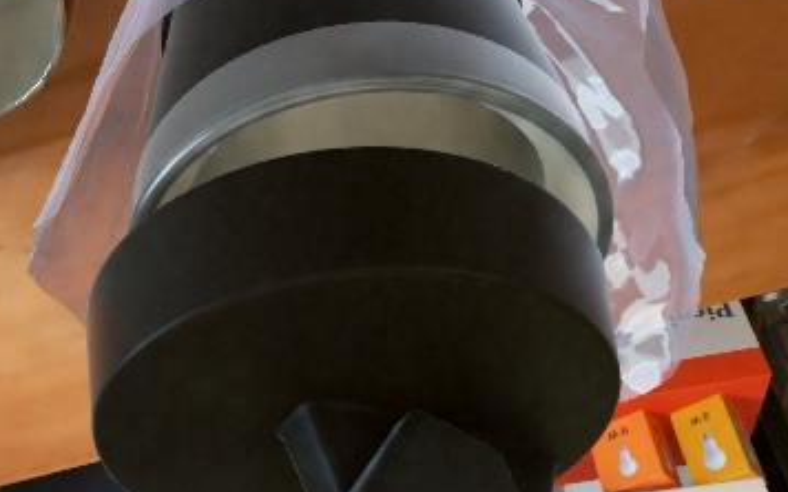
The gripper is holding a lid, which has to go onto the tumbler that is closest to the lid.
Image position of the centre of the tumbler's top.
(374, 271)

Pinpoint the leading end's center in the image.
(350, 332)

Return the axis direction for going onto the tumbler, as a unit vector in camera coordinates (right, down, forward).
[-0.10, -0.77, 0.63]

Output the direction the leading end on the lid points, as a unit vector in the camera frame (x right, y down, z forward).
[-0.10, -0.77, 0.63]

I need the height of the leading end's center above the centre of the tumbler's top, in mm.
5.0

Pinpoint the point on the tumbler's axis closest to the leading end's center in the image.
(378, 299)

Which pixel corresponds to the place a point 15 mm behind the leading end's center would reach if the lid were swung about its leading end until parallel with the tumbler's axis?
(360, 422)

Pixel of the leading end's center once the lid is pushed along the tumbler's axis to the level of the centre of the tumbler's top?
(347, 305)

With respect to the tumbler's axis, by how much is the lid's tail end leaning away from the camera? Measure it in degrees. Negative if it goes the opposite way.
0

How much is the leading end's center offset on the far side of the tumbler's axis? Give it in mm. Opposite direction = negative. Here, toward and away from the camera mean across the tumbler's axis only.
+7.2

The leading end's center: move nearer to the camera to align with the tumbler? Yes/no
yes

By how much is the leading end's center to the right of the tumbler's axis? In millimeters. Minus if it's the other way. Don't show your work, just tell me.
-4.5

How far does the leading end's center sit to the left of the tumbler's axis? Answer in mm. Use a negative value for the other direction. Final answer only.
+4.5
